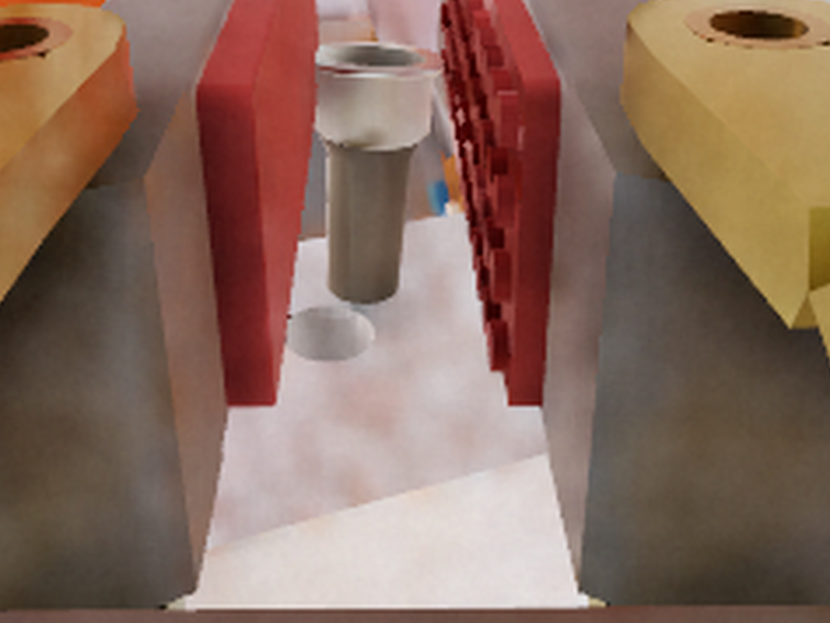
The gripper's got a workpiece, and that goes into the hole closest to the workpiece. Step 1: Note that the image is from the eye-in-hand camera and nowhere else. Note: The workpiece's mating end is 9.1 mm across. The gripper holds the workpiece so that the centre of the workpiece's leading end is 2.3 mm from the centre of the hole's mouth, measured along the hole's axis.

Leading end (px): [362, 290]
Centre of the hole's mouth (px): [328, 332]
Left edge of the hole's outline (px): [281, 331]
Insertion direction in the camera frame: [-0.03, 0.90, 0.44]
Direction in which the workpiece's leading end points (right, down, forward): [-0.05, 0.96, 0.29]
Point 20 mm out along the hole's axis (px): [330, 174]
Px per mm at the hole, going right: 9.0
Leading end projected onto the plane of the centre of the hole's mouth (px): [361, 307]

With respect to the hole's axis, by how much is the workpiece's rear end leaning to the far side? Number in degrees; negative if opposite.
+9

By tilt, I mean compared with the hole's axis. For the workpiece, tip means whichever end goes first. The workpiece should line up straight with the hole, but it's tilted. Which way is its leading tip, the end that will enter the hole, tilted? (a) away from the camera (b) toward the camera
b

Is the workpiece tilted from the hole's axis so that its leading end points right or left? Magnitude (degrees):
Left, 1 degree

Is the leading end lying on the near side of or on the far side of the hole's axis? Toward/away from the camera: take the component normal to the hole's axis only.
Far side

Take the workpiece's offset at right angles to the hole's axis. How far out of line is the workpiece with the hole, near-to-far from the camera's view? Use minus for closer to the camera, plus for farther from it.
+5.0 mm
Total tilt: 10 degrees
